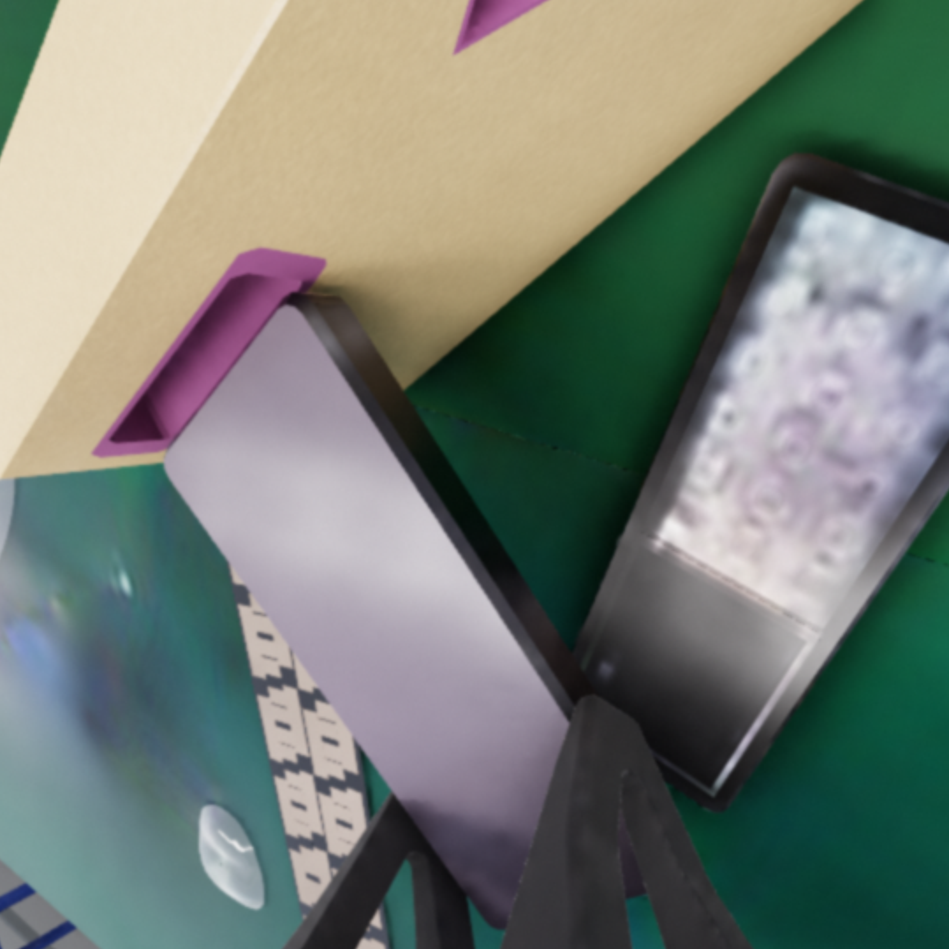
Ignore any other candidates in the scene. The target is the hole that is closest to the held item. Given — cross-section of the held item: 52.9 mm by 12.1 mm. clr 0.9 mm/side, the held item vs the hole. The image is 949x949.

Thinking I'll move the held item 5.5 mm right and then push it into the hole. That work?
Not yet. That move goes the wrong way. Swing the held item's rear end 7 degrees left, pivoting on its leading end. Turn it 4 degrees counterclockwise, as seen from its rear end. Shift the held item 5.5 mm left. Then guide it straight in.
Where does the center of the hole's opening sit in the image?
[197, 369]
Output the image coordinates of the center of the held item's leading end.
[236, 378]
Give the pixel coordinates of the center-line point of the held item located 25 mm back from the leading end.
[315, 494]
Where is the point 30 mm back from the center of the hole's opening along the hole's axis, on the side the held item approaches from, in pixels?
[275, 519]
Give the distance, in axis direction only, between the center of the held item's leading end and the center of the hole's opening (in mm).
3.6
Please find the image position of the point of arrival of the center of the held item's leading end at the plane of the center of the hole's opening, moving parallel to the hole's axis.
[227, 360]
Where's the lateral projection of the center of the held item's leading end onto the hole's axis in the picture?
[207, 388]
